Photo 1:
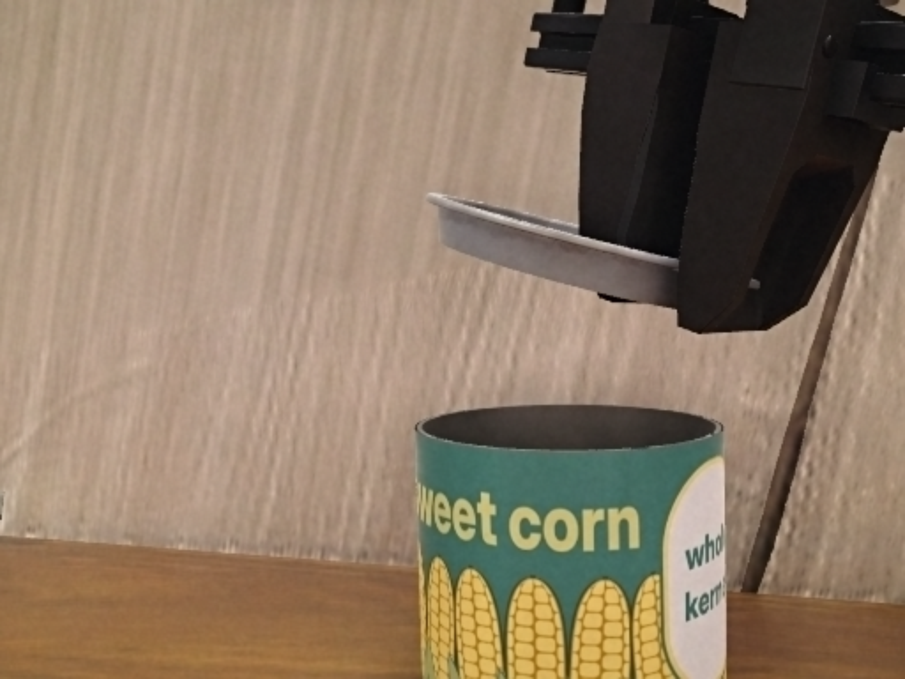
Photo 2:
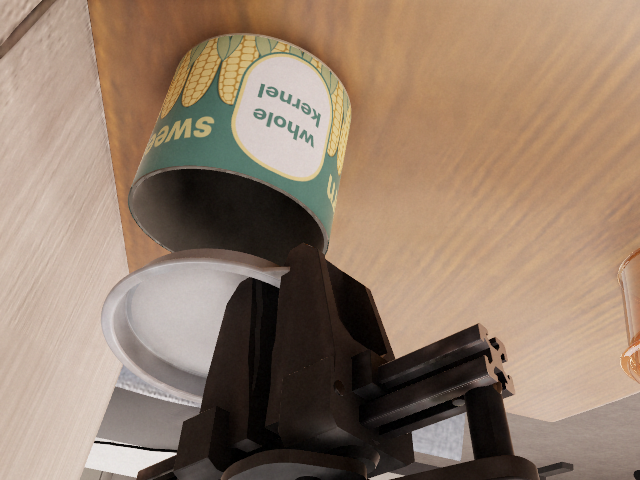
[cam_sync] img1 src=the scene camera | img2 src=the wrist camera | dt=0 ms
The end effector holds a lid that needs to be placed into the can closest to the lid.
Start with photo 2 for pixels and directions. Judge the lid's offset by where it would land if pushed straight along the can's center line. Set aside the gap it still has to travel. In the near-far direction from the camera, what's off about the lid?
It's too near the camera.
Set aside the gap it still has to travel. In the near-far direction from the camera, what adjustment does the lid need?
Move it farther from the camera.
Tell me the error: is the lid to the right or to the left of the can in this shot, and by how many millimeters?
To the right, 6.6 millimeters
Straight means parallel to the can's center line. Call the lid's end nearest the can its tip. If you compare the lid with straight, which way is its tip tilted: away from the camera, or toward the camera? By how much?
Away from the camera, 17 degrees
